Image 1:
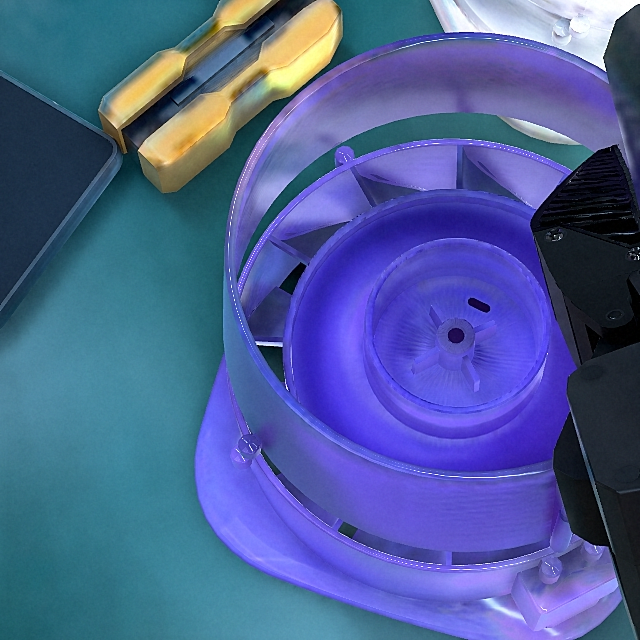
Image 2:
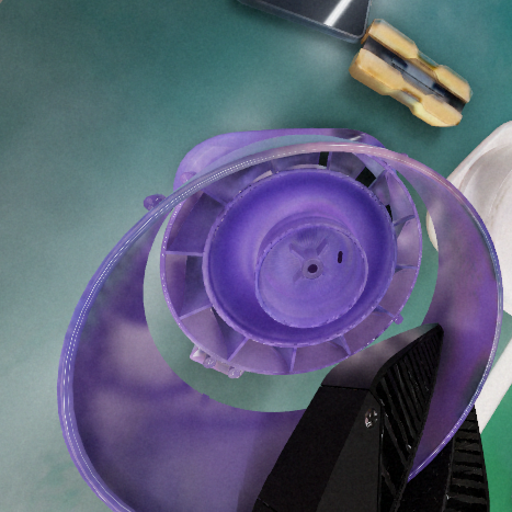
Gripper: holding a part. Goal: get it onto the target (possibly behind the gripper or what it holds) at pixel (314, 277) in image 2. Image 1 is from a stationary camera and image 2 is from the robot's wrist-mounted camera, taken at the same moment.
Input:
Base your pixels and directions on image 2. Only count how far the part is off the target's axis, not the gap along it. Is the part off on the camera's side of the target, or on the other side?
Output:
the other side

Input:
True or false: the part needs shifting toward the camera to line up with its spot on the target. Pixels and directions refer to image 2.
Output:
True

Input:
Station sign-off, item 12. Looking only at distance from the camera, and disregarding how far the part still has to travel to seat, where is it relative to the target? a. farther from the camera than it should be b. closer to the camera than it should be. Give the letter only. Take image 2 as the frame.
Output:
a
